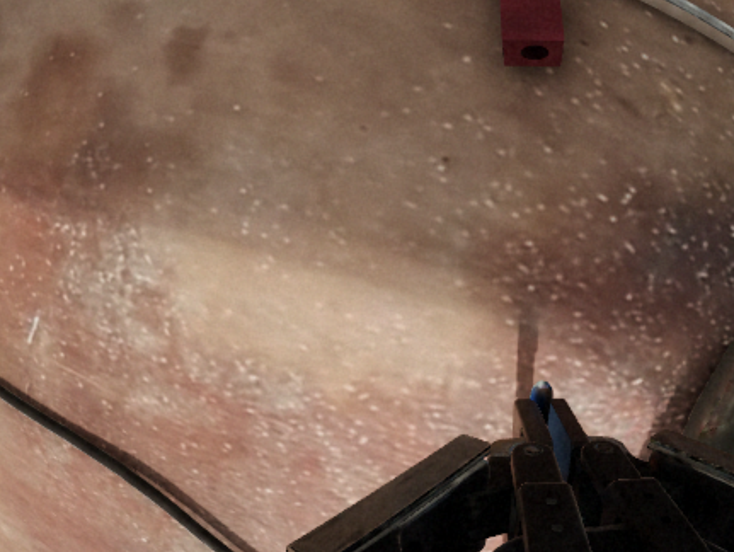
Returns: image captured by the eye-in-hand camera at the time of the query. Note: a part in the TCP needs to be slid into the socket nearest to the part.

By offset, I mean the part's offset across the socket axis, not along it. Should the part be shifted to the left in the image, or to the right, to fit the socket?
It should be shifted to the left.
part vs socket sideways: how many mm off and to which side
2.1 mm, right
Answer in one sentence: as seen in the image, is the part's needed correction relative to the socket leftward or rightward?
Its needed correction is leftward.
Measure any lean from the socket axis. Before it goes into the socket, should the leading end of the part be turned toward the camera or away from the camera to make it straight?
away
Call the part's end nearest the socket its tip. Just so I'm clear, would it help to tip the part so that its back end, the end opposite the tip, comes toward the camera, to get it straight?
Yes
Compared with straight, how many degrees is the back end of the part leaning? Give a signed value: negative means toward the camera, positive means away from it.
+28.3°
